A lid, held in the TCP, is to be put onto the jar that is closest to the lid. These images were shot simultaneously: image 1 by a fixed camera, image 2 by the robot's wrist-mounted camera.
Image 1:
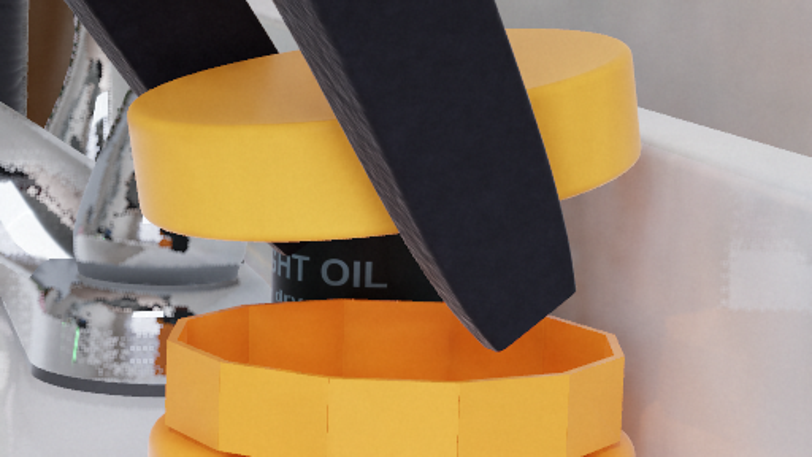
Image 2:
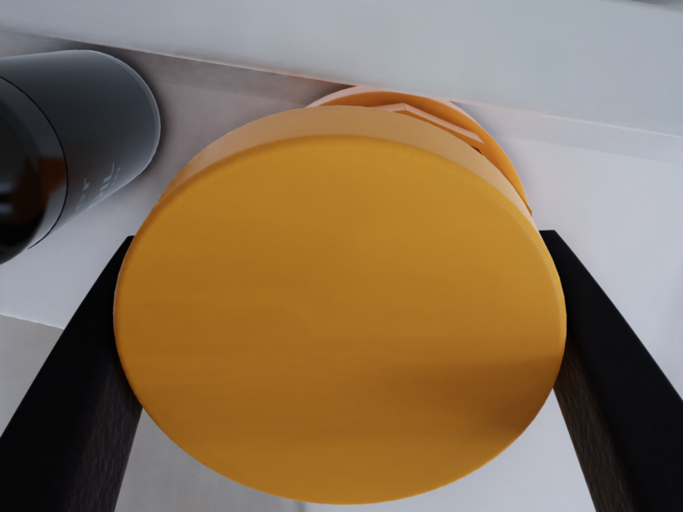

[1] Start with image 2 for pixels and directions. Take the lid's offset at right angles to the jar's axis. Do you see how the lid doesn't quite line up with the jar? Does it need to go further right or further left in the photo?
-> It needs to go further right.

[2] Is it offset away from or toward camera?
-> Toward

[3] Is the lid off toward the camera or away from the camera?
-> toward the camera

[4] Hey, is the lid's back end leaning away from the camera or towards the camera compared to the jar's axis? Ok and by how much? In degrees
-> Away, 10°

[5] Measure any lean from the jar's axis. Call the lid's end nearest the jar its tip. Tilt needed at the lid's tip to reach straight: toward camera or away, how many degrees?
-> Away, 10°
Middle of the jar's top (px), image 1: (396, 336)
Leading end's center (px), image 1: (391, 181)
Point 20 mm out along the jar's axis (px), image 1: (401, 200)
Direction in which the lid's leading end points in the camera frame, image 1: [0.12, 0.97, 0.22]
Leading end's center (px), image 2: (340, 299)
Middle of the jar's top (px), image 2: (380, 266)
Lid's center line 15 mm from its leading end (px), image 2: (337, 349)
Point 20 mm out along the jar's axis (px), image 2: (381, 303)
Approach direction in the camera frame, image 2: [0.05, -0.33, 0.94]
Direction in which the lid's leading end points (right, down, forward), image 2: [0.03, -0.49, 0.87]
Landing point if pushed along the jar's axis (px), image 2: (345, 260)
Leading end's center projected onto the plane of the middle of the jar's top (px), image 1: (385, 327)
